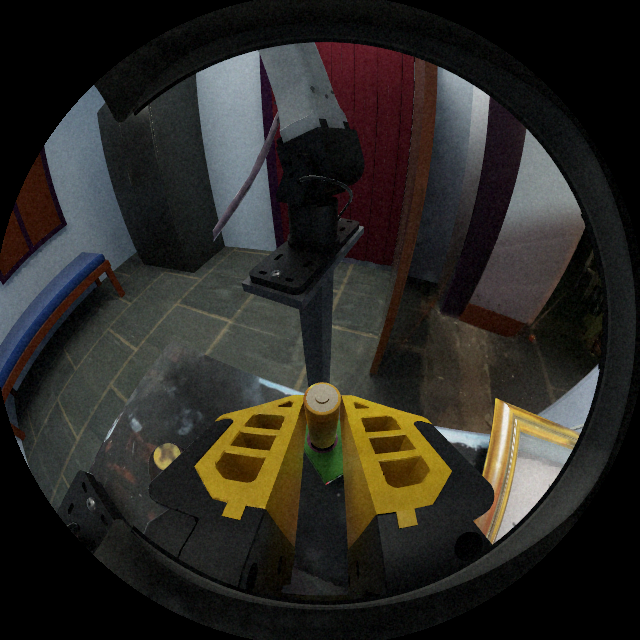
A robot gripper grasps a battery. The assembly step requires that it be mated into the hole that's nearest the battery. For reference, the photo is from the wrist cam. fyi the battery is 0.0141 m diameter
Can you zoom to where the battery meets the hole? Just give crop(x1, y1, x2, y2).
crop(260, 380, 360, 480)
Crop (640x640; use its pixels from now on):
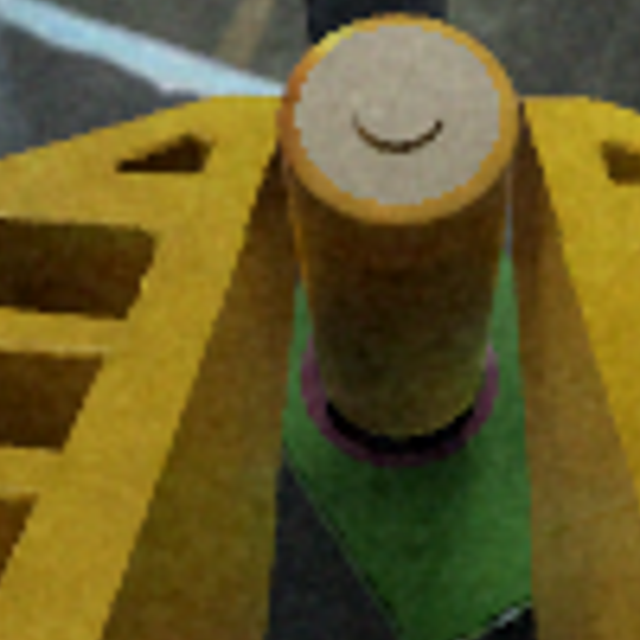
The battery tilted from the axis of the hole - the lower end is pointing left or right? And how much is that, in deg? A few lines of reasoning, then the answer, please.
Lower end at (401, 363)
50 mm back along its center line: (397, 104)
If it were straight, that would be at (398, 154)
The difference has a component of 0.7 px left
At about 17.64 px/mm, that's 0.7 / 17.64 = 0.0 mm
Its top leans asin(0.0 / 50) = 0° that way
Final answer: 0°
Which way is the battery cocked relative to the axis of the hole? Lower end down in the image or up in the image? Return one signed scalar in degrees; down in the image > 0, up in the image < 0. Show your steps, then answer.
Lower end at (401, 363)
50 mm back along its center line: (397, 104)
If it were straight, that would be at (398, 154)
The difference has a component of 50.7 px up in the image
At about 15.89 px/mm, that's 50.7 / 15.89 = 3.2 mm
Its top leans asin(3.2 / 50) = 4° that way, so its lower end points down in the image
Final answer: 4
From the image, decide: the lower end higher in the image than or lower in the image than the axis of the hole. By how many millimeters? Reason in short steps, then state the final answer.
Lower end at (401, 363), hole at (399, 375)
Gap along the axis ≈ 4.1 mm
Pushed straight in, it lands at (401, 374)
Its miss has a component of 1.0 px up in the image
Scale that way ≈ 10.42 px/mm
Offset = 1.0 / 10.42 = 0.1 mm
Final answer: 0.1 mm higher
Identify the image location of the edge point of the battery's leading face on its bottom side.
(402, 439)
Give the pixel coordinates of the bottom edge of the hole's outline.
(399, 455)
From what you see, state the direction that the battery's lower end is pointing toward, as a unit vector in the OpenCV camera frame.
[0.01, 0.73, 0.68]
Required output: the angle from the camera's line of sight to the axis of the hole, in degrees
13
